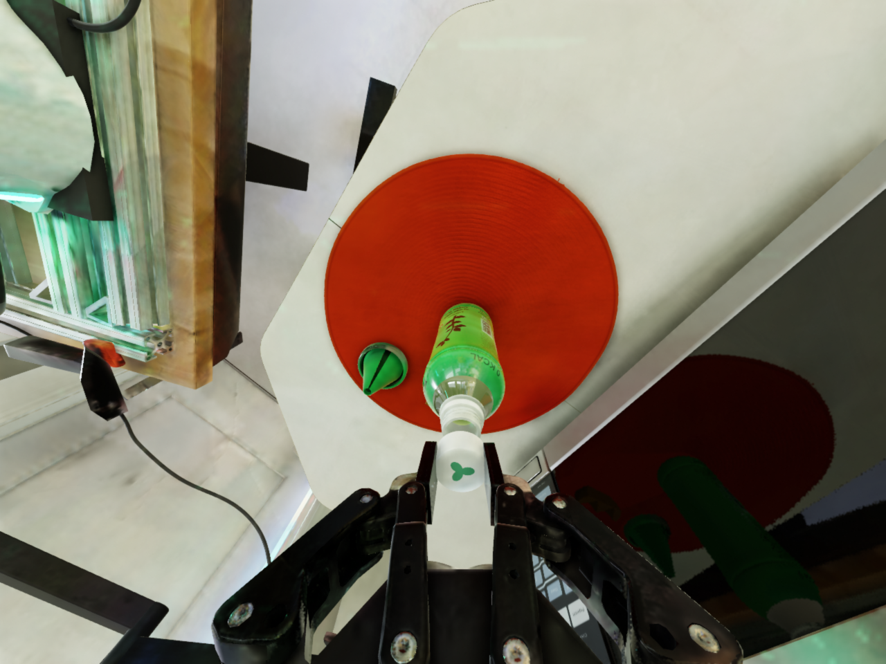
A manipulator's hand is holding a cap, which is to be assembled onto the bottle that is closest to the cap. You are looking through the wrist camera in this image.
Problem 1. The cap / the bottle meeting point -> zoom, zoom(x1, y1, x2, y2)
zoom(410, 400, 510, 500)
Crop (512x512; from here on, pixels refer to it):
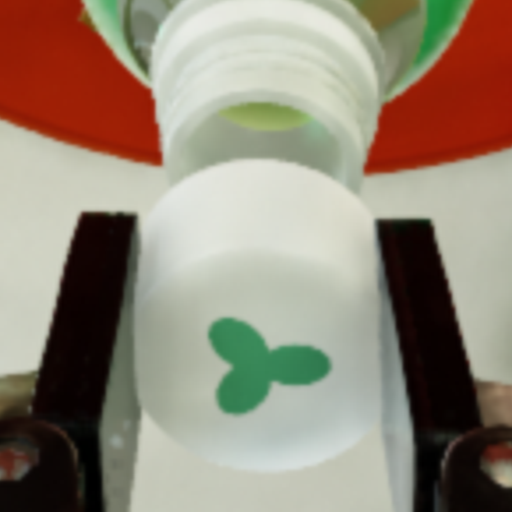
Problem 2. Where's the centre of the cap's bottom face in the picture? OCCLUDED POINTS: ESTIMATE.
(261, 264)
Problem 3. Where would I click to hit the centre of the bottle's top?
(263, 171)
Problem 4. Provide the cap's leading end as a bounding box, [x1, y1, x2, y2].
[135, 154, 388, 369]
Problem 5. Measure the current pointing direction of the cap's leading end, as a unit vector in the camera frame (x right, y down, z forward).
[0.06, -0.27, 0.96]
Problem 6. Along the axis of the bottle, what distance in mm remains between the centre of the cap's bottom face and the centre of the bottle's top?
11.9 mm
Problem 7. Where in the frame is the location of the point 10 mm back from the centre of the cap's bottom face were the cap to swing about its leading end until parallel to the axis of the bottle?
(258, 331)
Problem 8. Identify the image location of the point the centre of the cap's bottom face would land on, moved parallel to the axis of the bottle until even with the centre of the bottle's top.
(264, 194)
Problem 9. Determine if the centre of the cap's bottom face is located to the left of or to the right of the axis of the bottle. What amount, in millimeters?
Right, 0.2 mm
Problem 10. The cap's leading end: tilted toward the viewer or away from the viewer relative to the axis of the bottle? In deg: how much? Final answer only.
Away, 5.8 degrees
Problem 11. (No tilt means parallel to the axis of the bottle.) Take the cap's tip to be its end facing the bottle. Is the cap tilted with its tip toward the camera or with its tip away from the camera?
It's tilted 5.8° with its tip away from the camera.
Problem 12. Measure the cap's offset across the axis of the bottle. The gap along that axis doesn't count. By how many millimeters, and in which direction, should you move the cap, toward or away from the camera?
3.6 mm toward the camera
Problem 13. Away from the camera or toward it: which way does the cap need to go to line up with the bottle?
toward
